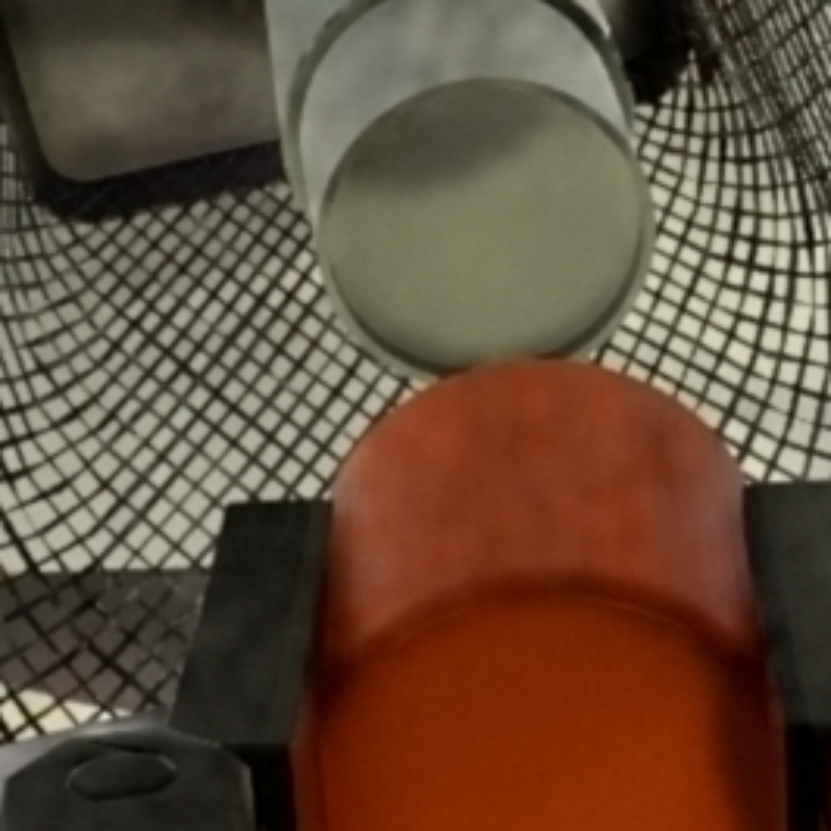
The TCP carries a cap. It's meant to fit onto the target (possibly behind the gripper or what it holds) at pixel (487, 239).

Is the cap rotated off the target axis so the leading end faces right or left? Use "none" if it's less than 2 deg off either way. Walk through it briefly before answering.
Leading end at [540, 553]
20 mm back along its center line: [548, 737]
If it were straight, that would be at [584, 732]
The difference has a component of 36.7 px left
At about 17.78 px/mm, that's 36.7 / 17.78 = 2.1 mm
Its rear end leans asin(2.1 / 20) = 6° that way, so its leading end points right
=> Right
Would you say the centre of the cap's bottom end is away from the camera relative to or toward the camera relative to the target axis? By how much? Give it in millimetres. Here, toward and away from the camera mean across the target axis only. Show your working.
Leading end at [540, 553], target at [487, 239]
Gap along the axis ≈ 30.5 mm
Pushed straight on, it lands at [488, 339]
Its miss has a component of 97.4 px away from the camera
Scale that way ≈ 12.84 px/mm
Offset = 97.4 / 12.84 = 7.6 mm
=> Away, 7.6 mm
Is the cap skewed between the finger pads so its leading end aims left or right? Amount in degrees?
0 deg
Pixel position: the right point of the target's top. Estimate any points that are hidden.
[654, 197]
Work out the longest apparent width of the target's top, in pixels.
341 px
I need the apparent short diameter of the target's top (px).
307 px
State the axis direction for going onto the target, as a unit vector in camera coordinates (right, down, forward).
[-0.15, -0.52, 0.84]
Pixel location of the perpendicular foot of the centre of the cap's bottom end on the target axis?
[541, 443]
